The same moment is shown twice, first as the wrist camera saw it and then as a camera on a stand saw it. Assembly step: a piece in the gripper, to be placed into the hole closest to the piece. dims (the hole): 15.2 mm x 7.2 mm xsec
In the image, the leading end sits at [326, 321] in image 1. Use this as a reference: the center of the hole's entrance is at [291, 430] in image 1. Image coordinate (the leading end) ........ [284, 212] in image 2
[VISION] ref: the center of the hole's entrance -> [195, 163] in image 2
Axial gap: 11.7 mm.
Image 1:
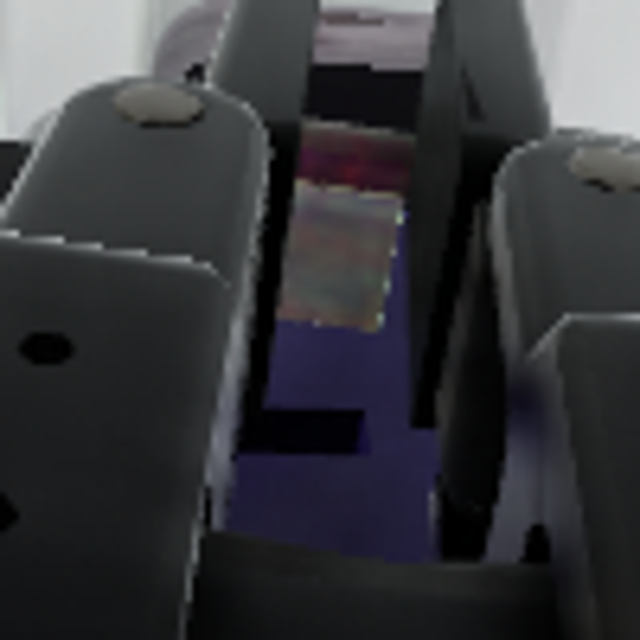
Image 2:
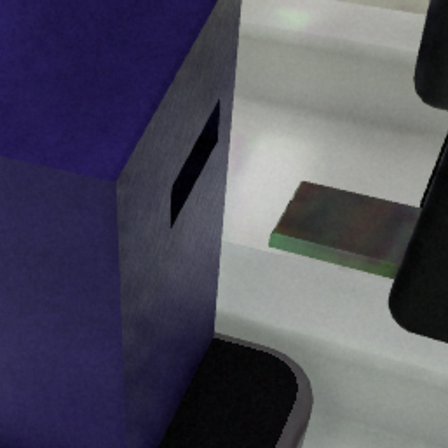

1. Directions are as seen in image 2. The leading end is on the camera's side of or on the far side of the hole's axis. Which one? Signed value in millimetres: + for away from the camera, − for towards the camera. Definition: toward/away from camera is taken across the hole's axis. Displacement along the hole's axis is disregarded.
0.1
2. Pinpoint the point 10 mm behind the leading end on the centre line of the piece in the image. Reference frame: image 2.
[373, 234]
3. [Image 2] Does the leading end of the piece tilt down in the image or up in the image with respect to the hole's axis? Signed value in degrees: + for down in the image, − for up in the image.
-1
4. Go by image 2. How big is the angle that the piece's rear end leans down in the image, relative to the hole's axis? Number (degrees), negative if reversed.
1
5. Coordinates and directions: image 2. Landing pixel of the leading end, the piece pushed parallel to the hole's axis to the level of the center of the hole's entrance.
[187, 189]
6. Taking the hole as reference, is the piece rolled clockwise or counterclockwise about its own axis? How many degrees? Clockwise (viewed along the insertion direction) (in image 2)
7° clockwise
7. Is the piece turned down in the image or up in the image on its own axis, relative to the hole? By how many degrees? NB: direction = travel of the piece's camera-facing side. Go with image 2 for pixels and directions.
7° up
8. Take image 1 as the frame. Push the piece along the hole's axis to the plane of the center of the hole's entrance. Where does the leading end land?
[312, 417]
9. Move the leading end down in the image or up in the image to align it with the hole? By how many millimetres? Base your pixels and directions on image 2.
3.1 mm up
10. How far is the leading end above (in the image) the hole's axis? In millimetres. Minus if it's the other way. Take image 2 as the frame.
-3.1
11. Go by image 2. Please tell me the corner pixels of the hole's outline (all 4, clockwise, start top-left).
[220, 95], [217, 141], [170, 230], [171, 188]
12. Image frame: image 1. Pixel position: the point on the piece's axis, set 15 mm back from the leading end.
[350, 182]
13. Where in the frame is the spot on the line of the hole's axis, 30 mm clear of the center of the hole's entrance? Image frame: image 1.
[329, 159]
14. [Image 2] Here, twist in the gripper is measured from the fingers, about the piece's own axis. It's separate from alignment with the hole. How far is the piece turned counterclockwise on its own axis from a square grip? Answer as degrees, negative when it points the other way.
1
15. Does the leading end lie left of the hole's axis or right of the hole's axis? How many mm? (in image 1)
1.8 mm right
